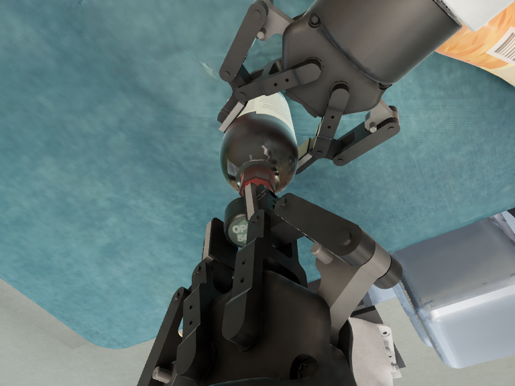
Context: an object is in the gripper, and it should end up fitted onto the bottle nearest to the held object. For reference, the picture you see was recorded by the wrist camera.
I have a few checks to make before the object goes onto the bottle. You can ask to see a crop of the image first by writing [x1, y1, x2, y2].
[200, 160, 310, 270]
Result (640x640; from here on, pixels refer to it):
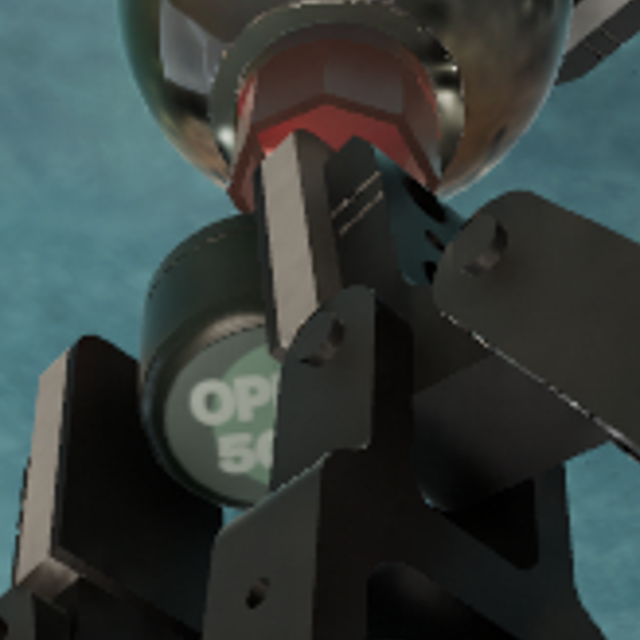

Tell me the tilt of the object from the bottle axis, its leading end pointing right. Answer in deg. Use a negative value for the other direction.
-6.1

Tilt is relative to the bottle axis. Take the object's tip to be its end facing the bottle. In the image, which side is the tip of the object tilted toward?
Left

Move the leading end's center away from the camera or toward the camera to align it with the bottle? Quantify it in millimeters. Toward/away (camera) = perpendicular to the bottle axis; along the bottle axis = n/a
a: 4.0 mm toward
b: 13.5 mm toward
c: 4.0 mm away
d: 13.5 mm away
b

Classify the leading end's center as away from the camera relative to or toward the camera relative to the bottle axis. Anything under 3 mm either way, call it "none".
Away
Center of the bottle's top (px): (332, 187)
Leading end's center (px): (269, 317)
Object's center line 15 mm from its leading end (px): (276, 396)
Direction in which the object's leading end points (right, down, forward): [-0.08, -0.51, 0.86]
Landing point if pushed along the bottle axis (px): (273, 278)
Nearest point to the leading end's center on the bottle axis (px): (330, 224)
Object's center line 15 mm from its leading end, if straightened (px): (261, 397)
